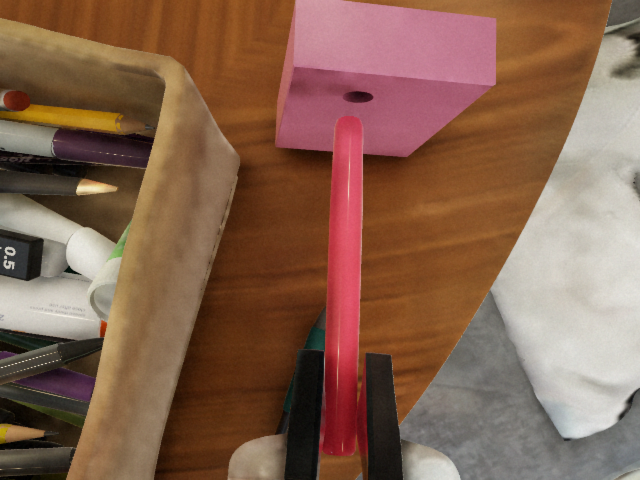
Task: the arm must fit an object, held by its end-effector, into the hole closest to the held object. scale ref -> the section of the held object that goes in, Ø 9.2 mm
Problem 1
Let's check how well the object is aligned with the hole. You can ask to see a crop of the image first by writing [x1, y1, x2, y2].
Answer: [260, 0, 480, 220]
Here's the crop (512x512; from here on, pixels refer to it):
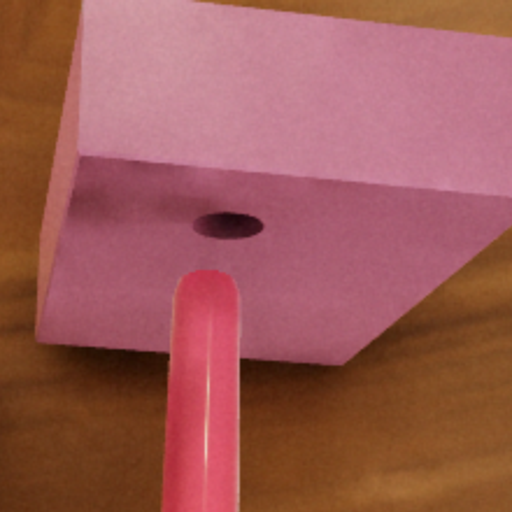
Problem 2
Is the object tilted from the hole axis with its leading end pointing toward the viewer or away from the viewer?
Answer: Away
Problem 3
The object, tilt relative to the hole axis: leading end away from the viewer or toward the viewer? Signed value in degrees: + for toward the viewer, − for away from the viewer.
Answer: -10
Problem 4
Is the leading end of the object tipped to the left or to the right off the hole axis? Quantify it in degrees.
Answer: 0 degrees
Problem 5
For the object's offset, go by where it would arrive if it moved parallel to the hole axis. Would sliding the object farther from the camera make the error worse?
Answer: No
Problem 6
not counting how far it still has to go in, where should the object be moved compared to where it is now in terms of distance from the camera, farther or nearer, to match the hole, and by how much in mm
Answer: farther, 8.8 mm
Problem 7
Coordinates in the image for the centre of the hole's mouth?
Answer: x=227, y=226
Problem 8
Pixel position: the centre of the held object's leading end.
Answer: x=207, y=277
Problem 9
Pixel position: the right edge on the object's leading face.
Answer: x=237, y=277
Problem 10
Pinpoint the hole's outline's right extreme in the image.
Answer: x=264, y=227
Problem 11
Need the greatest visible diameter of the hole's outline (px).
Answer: 73
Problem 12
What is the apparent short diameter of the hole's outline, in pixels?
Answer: 27
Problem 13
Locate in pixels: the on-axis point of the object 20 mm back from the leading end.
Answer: x=202, y=416
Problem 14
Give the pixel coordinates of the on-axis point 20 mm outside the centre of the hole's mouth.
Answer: x=223, y=364
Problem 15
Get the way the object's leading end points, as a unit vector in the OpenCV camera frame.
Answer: [0.04, -0.96, 0.27]
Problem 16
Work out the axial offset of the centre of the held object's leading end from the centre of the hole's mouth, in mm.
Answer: 10.5
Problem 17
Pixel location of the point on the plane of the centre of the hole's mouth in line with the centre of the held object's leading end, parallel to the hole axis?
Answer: x=209, y=201
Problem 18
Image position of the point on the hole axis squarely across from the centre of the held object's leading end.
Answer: x=225, y=298
